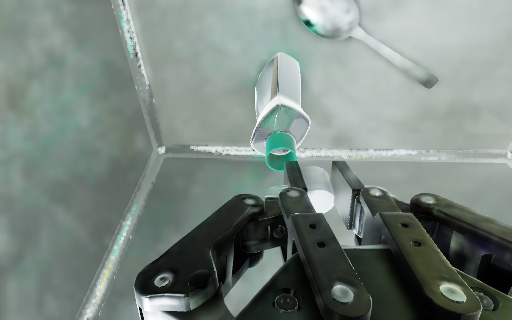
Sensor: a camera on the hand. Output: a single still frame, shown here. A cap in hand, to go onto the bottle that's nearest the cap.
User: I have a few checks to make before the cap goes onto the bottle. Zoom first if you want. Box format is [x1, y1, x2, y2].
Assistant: [230, 120, 370, 260]
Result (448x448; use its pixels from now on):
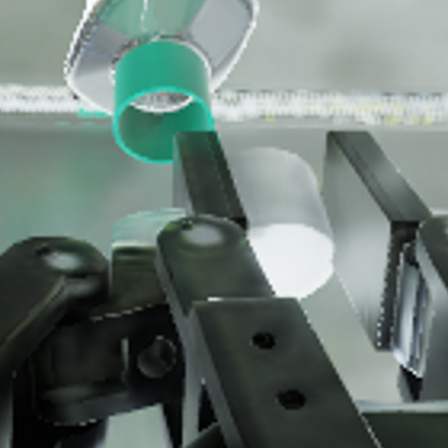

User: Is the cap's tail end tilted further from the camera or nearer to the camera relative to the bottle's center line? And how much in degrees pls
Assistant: 3 degrees further

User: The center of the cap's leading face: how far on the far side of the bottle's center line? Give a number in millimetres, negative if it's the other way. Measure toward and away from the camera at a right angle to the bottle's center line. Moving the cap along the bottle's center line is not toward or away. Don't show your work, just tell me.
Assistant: +3
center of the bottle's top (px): [163, 126]
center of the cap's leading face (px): [252, 192]
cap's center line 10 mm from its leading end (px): [263, 233]
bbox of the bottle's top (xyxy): [113, 87, 213, 163]
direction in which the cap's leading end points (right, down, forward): [-0.06, -0.68, 0.73]
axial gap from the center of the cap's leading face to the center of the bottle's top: 18 mm
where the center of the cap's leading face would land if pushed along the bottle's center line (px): [243, 130]
